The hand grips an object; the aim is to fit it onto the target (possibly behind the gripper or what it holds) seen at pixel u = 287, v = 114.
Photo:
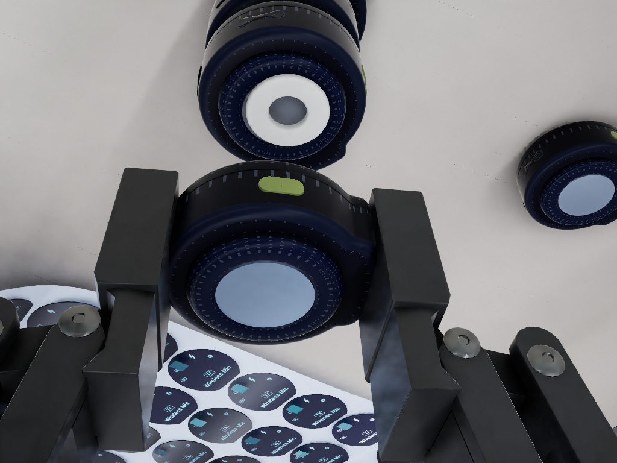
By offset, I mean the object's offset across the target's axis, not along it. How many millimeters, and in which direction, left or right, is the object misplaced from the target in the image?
2.3 mm, left
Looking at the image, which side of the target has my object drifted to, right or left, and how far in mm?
Left, 2.3 mm
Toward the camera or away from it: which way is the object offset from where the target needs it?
Away
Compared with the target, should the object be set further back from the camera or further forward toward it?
Further forward
